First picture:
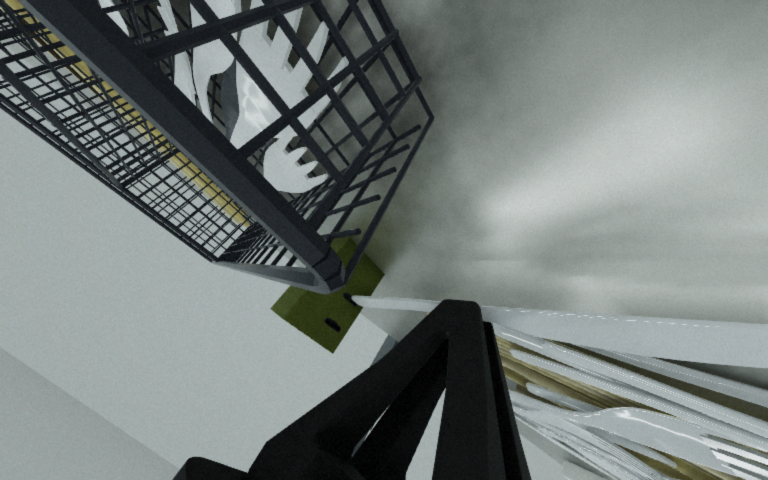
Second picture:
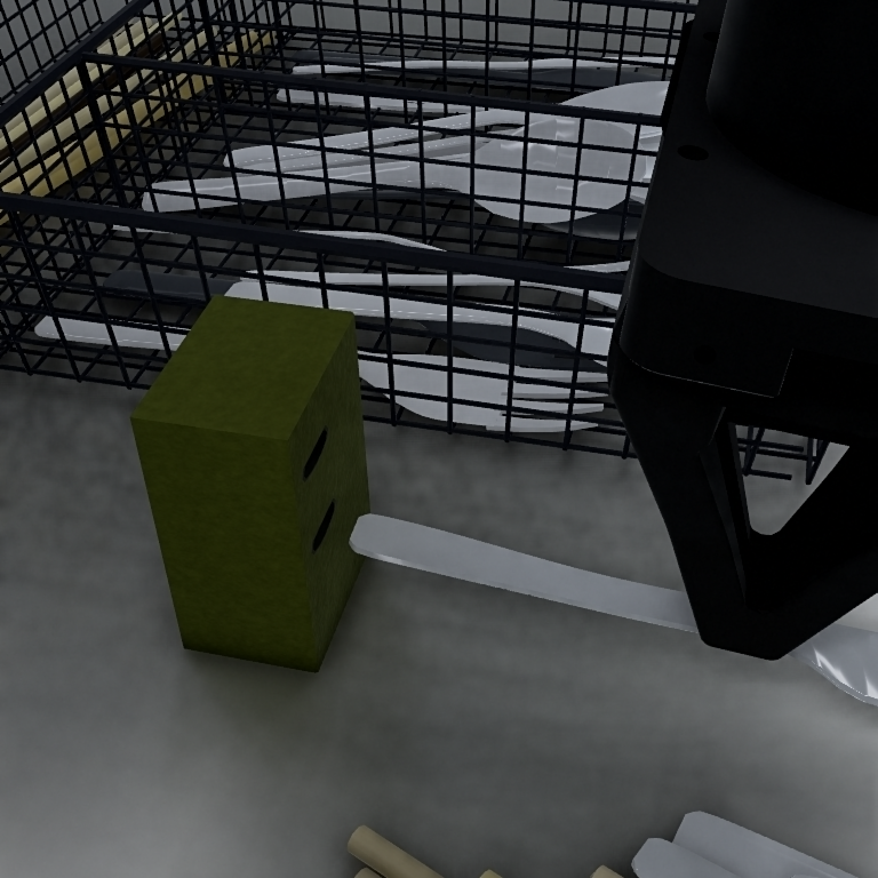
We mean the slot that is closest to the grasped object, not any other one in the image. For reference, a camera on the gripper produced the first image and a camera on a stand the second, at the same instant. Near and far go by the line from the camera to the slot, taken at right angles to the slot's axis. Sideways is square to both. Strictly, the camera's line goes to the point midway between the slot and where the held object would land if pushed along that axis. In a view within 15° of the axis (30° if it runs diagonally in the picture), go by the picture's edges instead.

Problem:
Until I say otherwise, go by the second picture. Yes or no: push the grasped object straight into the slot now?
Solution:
No. Swing the grasped object's tail end 5° up in the image and 4° toward the camera, pivoting on its leading end. Then slide it straight in.
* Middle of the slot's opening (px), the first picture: (350, 299)
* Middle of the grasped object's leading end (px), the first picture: (355, 300)
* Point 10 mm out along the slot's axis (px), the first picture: (359, 301)
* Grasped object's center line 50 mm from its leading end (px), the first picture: (416, 308)
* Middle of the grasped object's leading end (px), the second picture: (353, 530)
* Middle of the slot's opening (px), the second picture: (324, 527)
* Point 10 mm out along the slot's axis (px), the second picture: (373, 535)
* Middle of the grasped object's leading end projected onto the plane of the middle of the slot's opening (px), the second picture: (324, 525)
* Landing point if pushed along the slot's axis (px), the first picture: (350, 299)

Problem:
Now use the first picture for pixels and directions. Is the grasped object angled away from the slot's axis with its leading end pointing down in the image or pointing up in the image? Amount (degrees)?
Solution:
Down, 6°

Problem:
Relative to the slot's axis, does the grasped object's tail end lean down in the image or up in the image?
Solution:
Up
